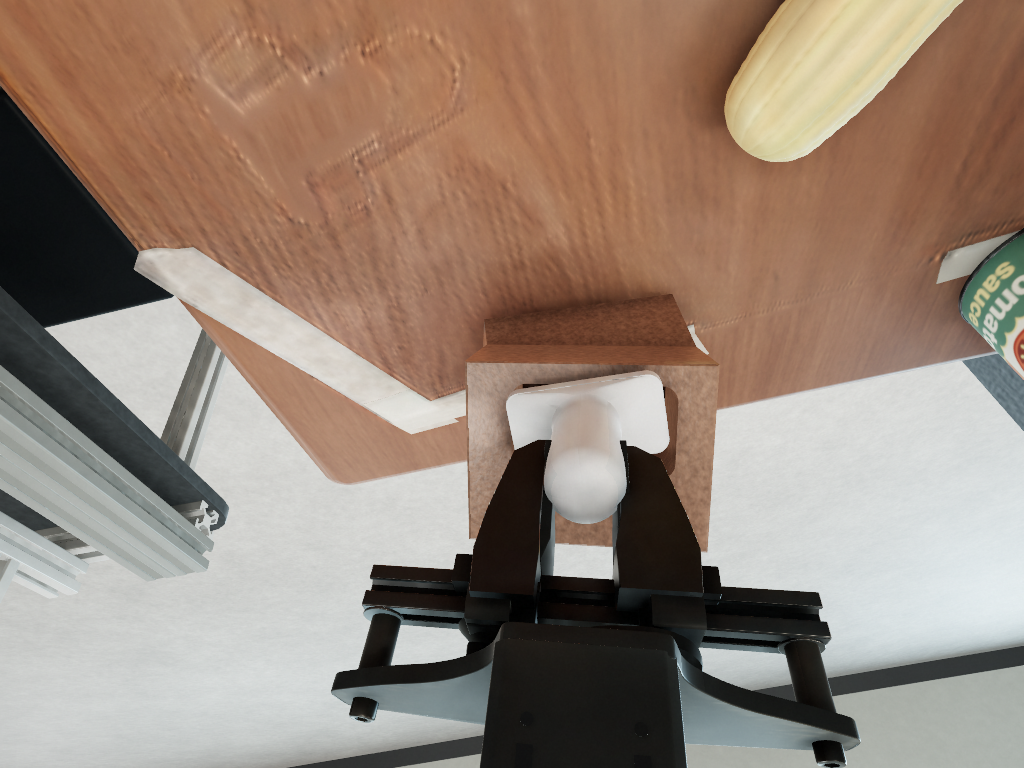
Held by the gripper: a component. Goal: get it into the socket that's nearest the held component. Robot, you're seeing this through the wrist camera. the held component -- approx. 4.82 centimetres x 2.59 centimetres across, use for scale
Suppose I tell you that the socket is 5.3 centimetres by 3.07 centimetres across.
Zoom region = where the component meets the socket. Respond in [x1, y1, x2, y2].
[440, 240, 790, 590]
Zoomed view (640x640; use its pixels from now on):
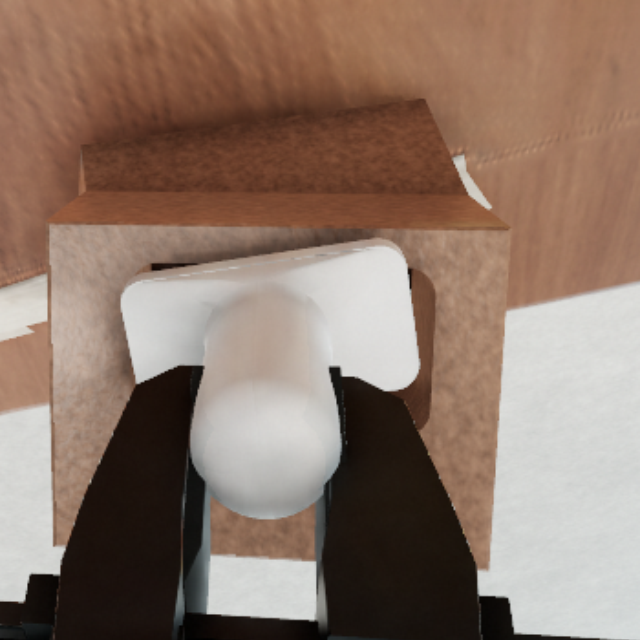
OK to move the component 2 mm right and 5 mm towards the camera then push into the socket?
No. That move goes the wrong way. Swing the component's back end 5° towards the camera, pivoting on its leading end. Roll it 10° clockwise, as seen from its back end. Shift the component 2 mm right and 5 mm away from the camera. Then slide it straight in.
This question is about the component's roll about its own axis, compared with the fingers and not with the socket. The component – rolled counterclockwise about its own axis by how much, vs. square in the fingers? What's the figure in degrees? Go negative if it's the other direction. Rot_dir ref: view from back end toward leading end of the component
10
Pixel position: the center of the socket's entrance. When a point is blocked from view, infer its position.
(278, 350)
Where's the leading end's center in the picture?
(268, 325)
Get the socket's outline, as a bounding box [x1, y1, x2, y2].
[129, 262, 437, 438]
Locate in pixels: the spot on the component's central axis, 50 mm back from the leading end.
(264, 457)
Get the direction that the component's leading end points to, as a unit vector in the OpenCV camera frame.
[0.13, -0.28, 0.95]
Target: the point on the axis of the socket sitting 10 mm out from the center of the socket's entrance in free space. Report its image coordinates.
(278, 366)
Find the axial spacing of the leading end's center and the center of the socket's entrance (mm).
2 mm
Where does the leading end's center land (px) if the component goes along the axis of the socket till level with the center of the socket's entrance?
(268, 321)
